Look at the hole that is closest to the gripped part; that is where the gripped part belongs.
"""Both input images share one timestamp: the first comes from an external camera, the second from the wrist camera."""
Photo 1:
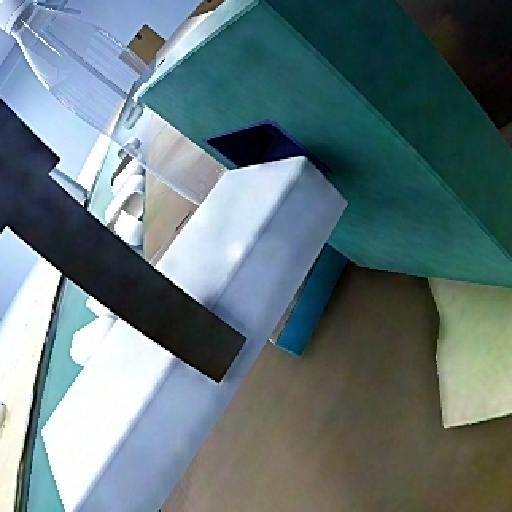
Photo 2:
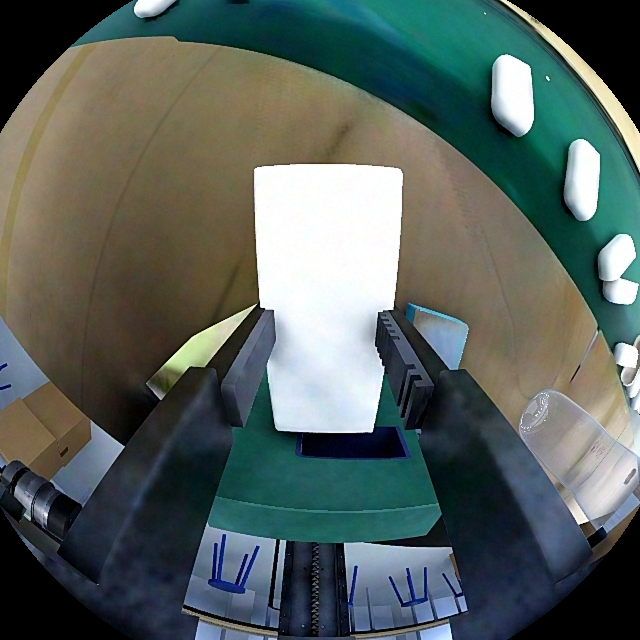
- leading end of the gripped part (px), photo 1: (281, 182)
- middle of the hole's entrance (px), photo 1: (258, 153)
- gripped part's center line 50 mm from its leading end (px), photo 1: (187, 322)
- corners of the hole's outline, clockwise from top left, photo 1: (204, 140), (270, 122), (326, 170), (251, 176)
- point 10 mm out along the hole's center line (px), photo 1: (244, 178)
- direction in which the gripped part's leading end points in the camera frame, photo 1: [0.49, -0.74, 0.47]
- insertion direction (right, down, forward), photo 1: [0.45, -0.82, 0.35]
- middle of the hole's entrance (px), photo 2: (352, 441)
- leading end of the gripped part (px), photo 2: (324, 419)
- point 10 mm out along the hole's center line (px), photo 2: (356, 425)
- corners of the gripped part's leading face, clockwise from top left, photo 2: (281, 405), (367, 406), (372, 433), (275, 432)
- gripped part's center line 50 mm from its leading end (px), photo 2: (325, 323)
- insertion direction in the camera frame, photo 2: [-0.08, 0.96, 0.26]
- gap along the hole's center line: 8.2 mm
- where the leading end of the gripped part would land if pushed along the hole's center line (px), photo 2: (322, 432)
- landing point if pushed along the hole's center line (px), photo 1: (294, 160)
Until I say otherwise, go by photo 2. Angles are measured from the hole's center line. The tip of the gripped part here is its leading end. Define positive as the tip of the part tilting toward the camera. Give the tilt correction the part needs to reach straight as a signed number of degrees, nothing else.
8
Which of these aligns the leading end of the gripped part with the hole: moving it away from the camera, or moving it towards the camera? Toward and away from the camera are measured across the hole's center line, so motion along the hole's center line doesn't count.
towards
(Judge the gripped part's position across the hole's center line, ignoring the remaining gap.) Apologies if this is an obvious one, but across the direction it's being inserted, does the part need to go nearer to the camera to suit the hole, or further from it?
nearer
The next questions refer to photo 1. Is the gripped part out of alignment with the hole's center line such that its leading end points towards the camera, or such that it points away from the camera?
away
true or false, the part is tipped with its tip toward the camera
false
